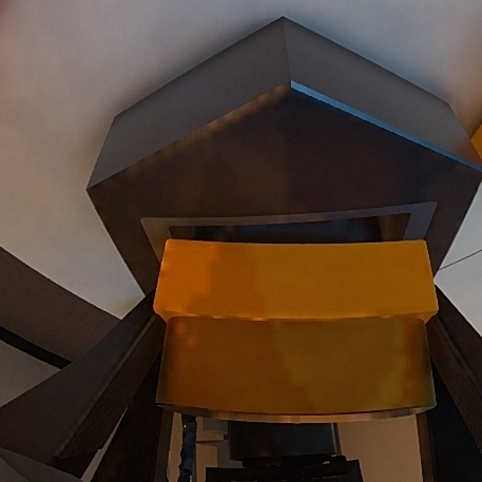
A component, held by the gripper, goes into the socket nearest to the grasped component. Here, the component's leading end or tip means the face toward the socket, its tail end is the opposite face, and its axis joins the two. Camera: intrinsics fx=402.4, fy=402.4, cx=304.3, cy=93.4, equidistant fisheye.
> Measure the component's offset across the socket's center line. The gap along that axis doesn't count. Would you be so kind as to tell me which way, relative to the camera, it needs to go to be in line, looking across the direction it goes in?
Away from the camera

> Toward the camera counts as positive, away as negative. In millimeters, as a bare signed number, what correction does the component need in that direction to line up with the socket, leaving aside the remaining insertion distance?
-3.9

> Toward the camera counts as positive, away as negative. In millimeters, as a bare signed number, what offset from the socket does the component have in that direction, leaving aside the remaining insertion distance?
3.9

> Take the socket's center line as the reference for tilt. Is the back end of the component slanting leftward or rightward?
It slants leftward.

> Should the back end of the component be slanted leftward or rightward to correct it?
It should be slanted rightward.

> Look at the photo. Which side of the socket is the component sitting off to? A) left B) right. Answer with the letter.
B

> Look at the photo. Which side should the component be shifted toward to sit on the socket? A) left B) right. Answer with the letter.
A

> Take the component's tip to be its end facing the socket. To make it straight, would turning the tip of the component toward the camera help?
No

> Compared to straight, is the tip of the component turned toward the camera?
Yes
